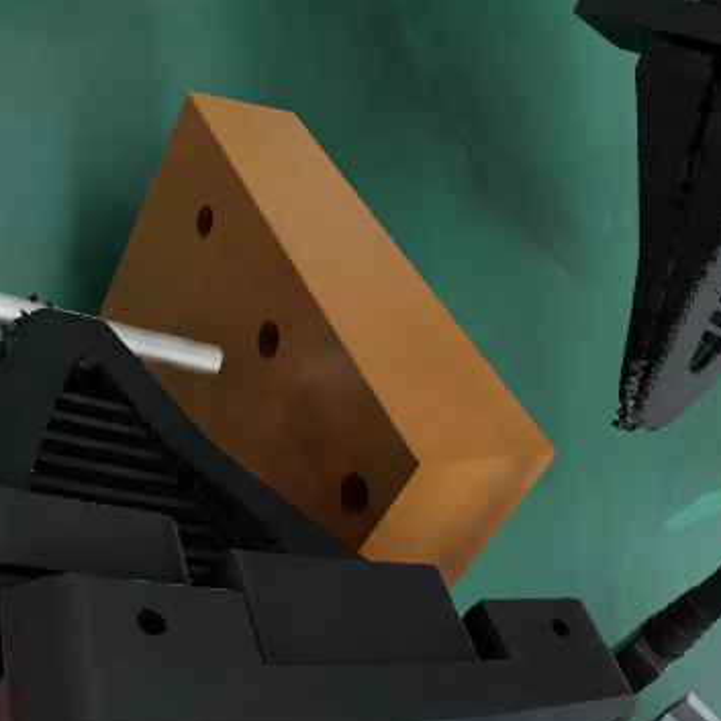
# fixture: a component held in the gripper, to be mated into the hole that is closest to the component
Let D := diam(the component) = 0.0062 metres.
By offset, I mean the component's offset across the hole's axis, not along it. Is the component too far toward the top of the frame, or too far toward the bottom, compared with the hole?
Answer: Too far toward the bottom

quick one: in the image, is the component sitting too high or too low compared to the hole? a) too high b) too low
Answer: b

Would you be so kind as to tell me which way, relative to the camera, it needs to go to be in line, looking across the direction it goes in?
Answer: Toward the camera

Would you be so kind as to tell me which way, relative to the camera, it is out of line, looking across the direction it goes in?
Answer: Away from the camera

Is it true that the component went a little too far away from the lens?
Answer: Yes

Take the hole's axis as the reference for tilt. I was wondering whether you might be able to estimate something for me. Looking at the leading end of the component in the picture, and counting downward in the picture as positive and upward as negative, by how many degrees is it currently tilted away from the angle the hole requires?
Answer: +7.6°

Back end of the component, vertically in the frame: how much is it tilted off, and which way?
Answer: 7.6°, up

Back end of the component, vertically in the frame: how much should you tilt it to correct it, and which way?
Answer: 7.6°, down
